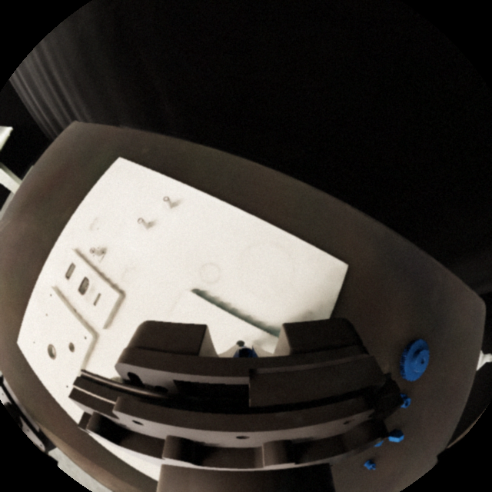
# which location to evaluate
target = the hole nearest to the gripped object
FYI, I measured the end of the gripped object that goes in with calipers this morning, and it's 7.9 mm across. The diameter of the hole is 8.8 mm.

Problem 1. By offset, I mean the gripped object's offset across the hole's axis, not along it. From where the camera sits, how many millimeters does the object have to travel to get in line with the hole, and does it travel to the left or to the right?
3.2 mm, to the left

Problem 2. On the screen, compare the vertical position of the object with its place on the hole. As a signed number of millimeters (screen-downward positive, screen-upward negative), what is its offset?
+3.1 mm
